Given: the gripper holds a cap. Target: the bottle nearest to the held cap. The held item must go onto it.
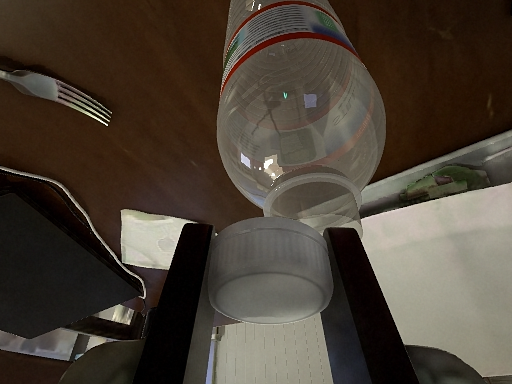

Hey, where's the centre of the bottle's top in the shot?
[317, 240]
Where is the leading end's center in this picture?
[268, 254]
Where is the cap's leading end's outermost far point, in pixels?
[275, 284]
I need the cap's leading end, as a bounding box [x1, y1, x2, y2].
[209, 215, 327, 284]
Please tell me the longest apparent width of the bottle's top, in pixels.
90
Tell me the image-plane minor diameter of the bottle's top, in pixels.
45
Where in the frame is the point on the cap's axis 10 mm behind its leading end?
[269, 293]
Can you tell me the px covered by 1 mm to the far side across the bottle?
1.8
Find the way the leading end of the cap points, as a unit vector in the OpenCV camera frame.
[0.02, -0.68, 0.73]
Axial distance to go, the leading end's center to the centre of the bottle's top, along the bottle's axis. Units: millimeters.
7 mm
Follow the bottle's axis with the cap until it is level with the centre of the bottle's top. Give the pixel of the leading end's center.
[267, 229]
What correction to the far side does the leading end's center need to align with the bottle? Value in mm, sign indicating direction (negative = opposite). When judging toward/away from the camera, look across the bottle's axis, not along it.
8
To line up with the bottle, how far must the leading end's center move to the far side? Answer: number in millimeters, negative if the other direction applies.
8
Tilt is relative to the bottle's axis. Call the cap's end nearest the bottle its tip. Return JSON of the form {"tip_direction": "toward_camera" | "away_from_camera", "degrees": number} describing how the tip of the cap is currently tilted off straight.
{"tip_direction": "away_from_camera", "degrees": 6}
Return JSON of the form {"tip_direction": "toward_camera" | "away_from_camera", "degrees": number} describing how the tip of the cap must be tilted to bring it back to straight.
{"tip_direction": "toward_camera", "degrees": 6}
